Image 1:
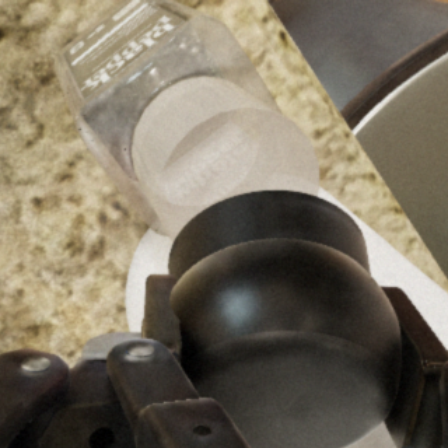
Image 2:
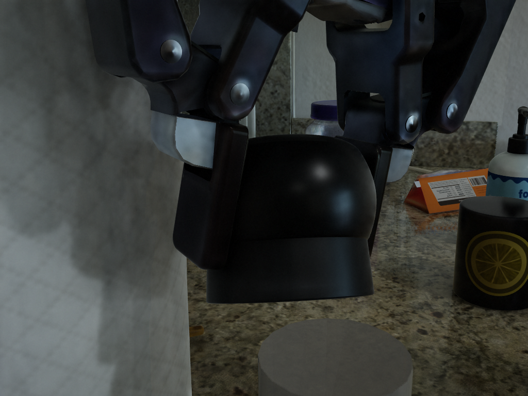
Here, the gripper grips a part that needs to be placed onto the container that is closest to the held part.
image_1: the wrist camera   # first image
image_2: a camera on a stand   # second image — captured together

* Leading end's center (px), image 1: (265,264)
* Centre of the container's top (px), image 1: (239,191)
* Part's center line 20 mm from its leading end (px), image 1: (271,327)
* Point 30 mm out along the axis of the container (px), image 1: (280,236)
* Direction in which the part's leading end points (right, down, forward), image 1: [0.07, -0.75, 0.66]
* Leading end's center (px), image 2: (289,298)
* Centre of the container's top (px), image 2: (334,354)
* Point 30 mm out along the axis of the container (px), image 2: (336,252)
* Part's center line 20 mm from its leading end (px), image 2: (285,228)
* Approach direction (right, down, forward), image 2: [0.01, 0.97, 0.26]
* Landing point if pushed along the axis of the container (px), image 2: (289,336)
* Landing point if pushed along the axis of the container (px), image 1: (250,245)
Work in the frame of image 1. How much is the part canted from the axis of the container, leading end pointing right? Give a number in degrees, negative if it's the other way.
12
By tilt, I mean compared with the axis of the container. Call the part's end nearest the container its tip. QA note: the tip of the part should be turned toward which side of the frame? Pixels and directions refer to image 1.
Left
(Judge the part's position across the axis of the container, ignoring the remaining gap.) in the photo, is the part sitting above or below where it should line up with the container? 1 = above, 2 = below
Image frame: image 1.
2
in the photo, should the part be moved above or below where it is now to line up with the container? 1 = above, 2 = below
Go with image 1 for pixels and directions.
1
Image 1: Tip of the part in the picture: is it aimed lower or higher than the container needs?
higher
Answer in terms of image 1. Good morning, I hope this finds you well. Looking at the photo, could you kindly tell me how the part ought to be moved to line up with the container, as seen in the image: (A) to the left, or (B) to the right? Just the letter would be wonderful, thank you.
A
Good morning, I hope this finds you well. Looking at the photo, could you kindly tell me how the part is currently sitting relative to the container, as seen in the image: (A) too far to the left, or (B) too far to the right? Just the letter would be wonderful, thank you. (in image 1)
B
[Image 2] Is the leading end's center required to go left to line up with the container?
No
